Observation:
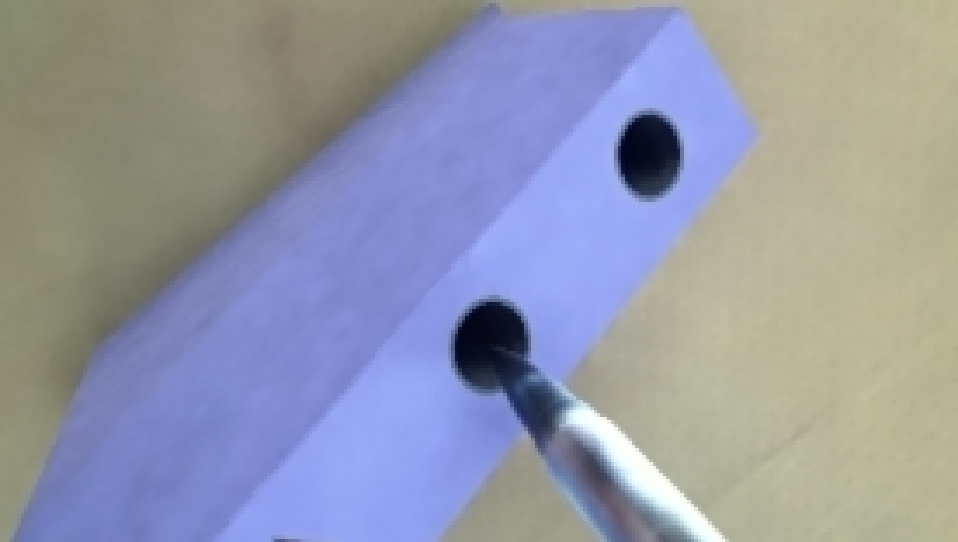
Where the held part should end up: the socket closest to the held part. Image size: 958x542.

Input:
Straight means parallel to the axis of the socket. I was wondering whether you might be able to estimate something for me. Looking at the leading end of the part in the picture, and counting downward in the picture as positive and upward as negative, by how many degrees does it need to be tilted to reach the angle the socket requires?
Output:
+16°
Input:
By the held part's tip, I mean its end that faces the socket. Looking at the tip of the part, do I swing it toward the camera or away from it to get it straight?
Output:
Toward
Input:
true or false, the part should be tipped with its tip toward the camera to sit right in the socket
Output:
true
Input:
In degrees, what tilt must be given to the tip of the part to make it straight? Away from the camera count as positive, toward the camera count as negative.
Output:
-11°
